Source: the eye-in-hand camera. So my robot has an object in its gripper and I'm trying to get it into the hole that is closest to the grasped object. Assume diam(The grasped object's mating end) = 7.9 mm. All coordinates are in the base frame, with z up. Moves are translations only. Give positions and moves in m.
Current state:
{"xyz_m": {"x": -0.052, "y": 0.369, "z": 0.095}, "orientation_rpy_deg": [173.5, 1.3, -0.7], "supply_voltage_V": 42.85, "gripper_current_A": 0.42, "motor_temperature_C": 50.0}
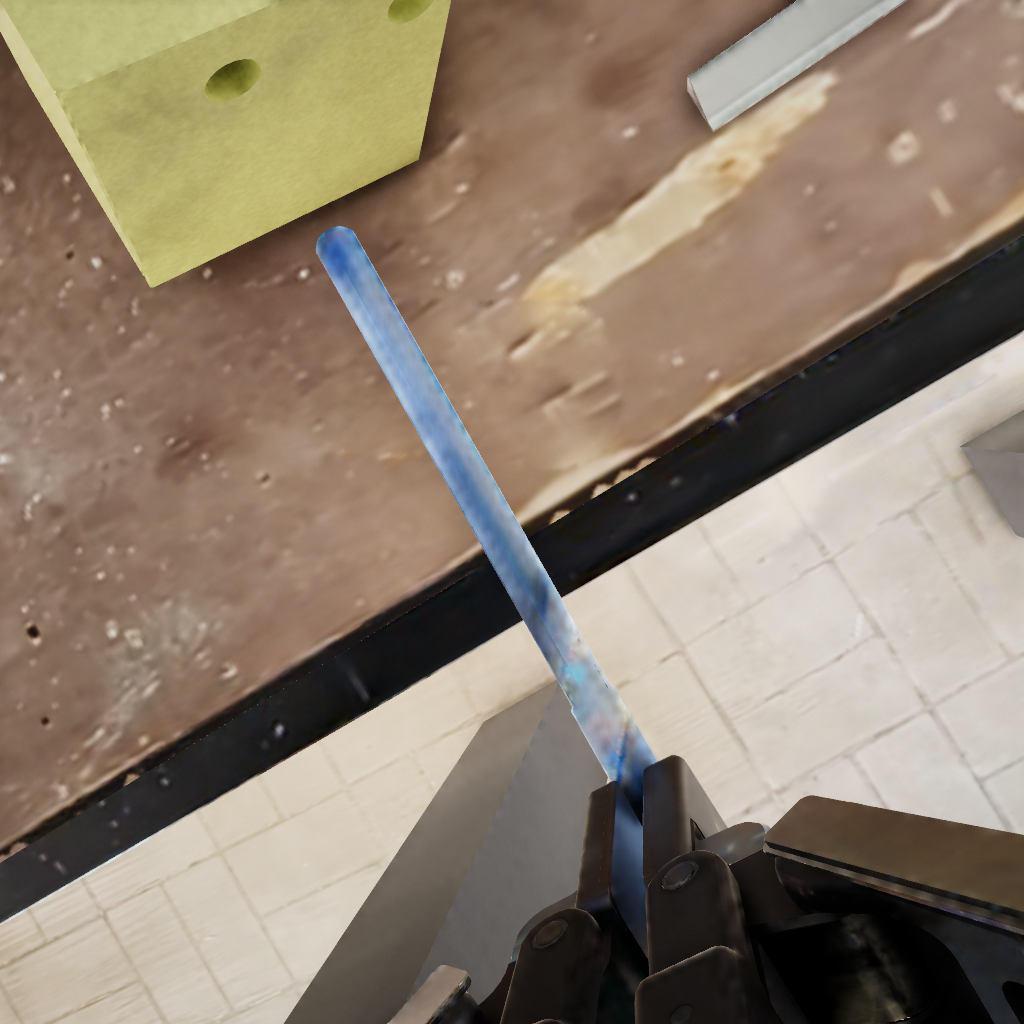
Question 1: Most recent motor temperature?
50.0 C
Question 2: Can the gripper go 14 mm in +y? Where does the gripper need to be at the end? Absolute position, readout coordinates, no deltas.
{"x": -0.052, "y": 0.383, "z": 0.095}
